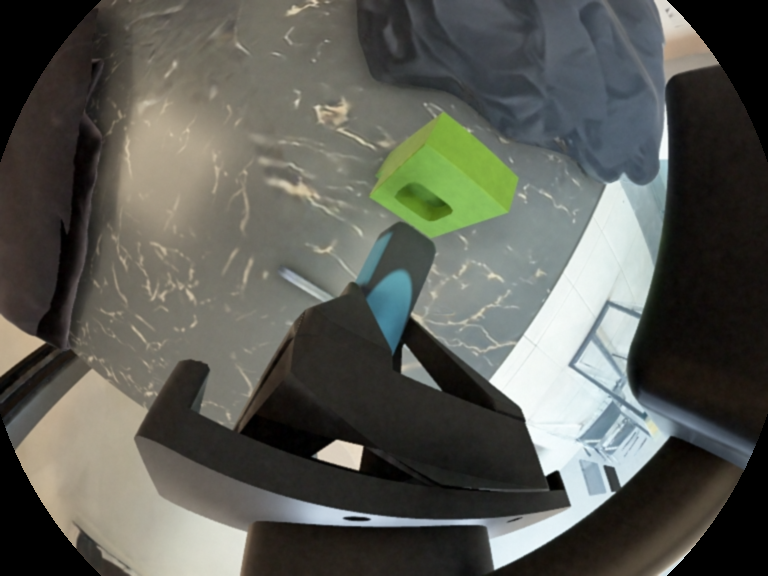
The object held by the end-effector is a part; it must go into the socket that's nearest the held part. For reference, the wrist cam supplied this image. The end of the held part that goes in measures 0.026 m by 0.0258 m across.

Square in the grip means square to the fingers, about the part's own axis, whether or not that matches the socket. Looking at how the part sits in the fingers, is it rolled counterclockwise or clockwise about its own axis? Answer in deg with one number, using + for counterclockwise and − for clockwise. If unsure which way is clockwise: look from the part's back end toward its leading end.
0
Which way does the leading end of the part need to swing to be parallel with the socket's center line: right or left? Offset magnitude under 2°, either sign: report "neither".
neither
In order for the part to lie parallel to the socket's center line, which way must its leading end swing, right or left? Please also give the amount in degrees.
right, 1°
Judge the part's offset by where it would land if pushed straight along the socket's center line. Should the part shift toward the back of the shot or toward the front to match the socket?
Toward the front
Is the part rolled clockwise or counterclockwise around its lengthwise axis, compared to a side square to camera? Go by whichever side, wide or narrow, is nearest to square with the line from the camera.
clockwise
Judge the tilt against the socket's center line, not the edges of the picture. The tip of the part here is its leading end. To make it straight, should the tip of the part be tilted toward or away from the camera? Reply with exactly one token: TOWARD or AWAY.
TOWARD
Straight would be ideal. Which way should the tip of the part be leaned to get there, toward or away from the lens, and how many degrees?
Toward the lens, 5°
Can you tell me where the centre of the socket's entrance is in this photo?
(422, 203)
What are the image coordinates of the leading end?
(410, 236)
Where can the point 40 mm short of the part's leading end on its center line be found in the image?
(377, 306)
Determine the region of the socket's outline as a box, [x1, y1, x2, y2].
[390, 178, 457, 223]
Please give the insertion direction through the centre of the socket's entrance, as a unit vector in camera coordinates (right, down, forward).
[0.43, -0.88, 0.20]
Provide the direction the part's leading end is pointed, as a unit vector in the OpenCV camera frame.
[0.41, -0.87, 0.29]
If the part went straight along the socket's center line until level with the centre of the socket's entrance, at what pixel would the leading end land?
(423, 209)
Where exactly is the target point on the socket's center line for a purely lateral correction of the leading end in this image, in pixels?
(408, 231)
